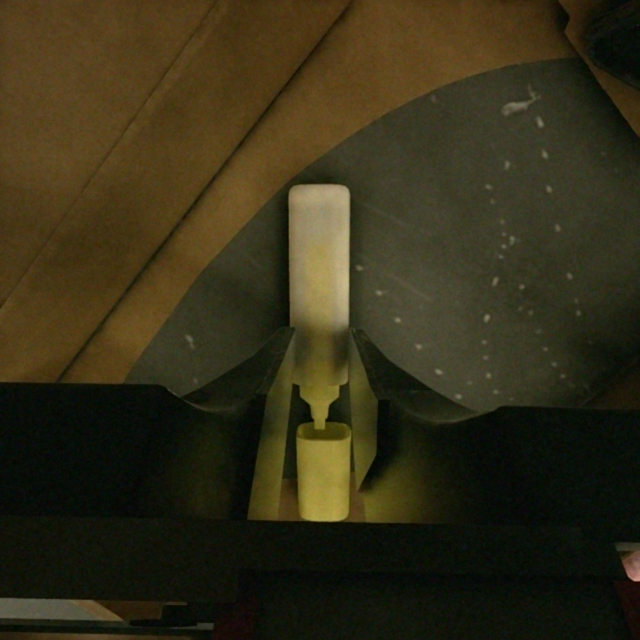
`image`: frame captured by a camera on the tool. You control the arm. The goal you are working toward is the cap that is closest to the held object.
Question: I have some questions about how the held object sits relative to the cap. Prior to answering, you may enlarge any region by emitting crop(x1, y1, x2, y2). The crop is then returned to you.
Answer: crop(260, 360, 370, 470)
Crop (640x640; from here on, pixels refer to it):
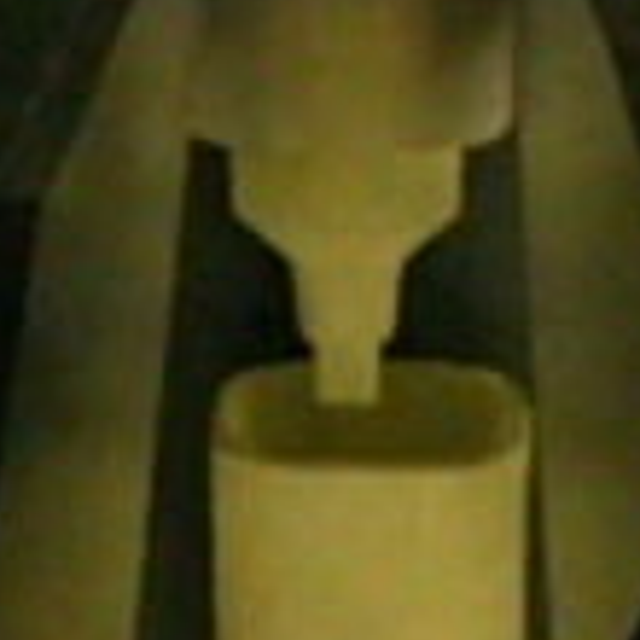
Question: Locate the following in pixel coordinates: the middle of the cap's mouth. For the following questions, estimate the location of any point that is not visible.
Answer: (369, 413)
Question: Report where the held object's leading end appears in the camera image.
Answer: (346, 399)
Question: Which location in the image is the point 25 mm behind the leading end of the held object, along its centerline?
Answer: (346, 83)
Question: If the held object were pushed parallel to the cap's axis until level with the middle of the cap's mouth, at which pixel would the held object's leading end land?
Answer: (346, 425)
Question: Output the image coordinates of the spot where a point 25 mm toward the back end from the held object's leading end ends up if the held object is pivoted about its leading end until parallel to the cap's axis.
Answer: (344, 86)
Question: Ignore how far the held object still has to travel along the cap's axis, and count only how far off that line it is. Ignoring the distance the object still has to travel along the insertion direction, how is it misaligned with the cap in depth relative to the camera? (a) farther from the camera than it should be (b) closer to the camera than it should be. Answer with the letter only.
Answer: b
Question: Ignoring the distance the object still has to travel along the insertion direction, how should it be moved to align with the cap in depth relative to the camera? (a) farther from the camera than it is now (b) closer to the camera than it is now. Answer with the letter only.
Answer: a
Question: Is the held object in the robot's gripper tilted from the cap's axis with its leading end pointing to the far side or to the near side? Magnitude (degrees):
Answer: near side, 1.6 degrees
